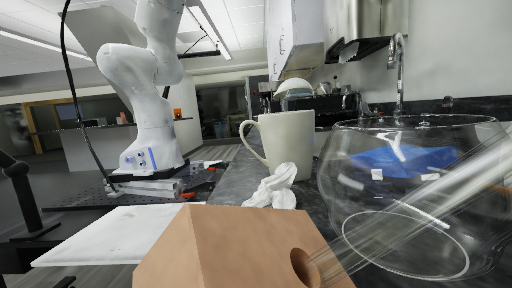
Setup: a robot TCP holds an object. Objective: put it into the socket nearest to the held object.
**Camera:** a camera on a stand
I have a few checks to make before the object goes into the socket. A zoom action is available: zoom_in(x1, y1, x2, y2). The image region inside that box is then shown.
zoom_in(220, 138, 370, 288)
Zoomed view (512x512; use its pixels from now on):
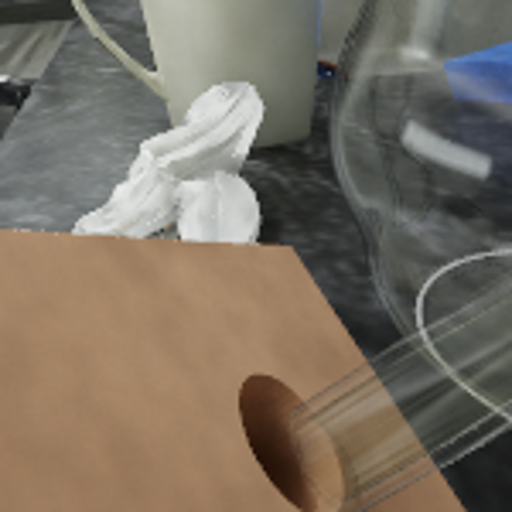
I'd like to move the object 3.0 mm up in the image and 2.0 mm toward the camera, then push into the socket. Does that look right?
Not yet. Swing the object's tail end 3.1° up in the image and 2.9° toward the camera, pivoting on its leading end. Then make that move, and guide it straight in.
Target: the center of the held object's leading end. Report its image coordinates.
(323, 460)
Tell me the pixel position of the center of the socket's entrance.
(291, 440)
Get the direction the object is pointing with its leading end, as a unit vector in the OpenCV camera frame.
[-0.65, 0.68, 0.33]
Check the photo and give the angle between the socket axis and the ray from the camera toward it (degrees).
57.5°
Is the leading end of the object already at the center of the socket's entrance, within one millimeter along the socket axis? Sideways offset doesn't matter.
Yes
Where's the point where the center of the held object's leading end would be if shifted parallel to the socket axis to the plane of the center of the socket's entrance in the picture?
(317, 464)
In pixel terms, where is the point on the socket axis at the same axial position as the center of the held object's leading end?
(296, 436)
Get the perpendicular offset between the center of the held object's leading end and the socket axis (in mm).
3.6 mm
